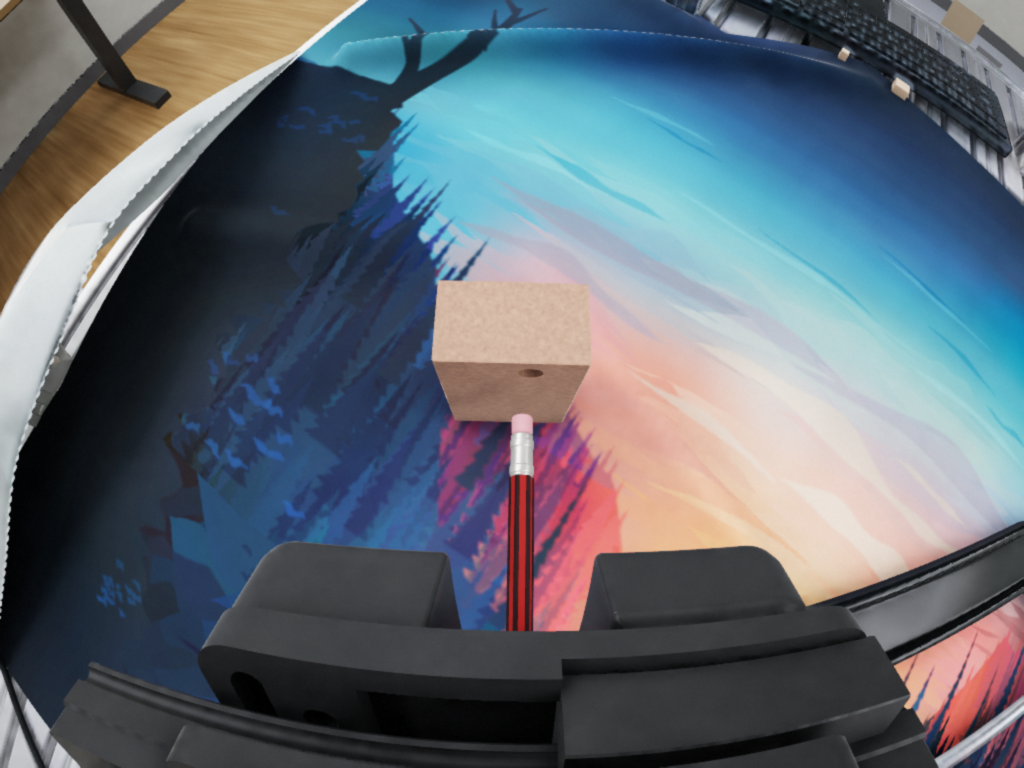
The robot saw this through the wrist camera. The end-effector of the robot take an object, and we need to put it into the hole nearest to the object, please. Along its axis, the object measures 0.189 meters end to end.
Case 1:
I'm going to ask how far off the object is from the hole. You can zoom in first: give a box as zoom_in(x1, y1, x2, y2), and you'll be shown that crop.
zoom_in(420, 340, 590, 510)
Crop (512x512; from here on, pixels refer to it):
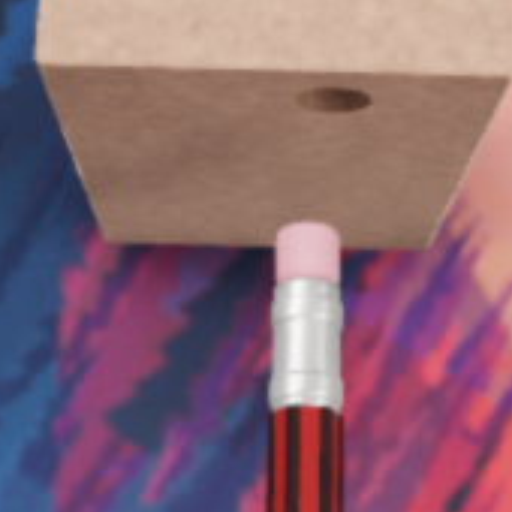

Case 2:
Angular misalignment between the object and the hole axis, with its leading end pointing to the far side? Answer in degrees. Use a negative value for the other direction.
+9.3

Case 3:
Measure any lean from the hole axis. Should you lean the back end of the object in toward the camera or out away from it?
away

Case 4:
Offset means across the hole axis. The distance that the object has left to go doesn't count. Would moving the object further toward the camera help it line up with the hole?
Yes

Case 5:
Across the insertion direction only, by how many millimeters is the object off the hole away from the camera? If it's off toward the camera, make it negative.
+2 mm

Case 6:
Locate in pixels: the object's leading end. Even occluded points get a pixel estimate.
(307, 231)

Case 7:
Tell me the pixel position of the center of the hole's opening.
(332, 100)

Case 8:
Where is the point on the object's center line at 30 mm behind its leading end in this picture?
(305, 484)

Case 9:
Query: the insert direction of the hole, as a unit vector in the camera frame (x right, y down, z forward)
[0.02, -0.96, 0.29]

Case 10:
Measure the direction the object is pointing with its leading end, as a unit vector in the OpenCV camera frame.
[0.02, -0.90, 0.44]

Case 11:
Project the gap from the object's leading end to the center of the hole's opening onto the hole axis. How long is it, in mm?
15 mm

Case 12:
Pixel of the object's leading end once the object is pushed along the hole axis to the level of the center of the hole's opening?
(309, 104)

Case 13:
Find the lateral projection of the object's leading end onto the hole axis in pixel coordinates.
(330, 228)
